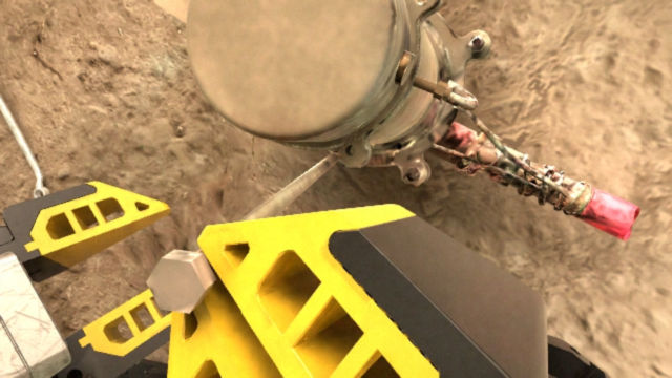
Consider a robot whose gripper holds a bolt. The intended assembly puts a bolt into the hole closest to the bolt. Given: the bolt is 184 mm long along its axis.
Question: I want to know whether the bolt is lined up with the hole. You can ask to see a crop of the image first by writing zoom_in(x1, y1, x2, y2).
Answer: zoom_in(270, 90, 380, 200)
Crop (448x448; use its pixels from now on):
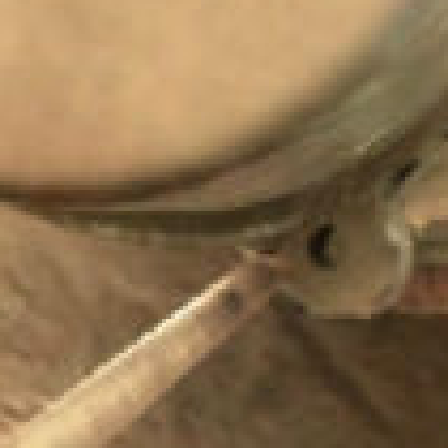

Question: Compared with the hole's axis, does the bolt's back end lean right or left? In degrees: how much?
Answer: 7 deg right

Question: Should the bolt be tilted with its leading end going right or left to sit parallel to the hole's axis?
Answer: right
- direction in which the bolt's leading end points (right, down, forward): [0.15, -0.19, 0.97]

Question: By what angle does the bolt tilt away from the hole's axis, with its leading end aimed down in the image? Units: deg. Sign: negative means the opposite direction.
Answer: -5

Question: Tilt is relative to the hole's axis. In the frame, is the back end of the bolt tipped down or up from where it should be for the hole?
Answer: down
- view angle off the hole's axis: 14 deg
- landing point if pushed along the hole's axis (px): (278, 268)

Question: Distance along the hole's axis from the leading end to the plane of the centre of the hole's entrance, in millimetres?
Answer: Can't tell exactly when looking along the axis: probably 0 to 28 mm. A side view would settle it.
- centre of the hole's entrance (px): (329, 248)
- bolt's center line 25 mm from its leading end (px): (239, 294)
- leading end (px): (271, 269)

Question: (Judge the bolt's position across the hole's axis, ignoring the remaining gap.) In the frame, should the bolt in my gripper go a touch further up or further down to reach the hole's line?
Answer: up
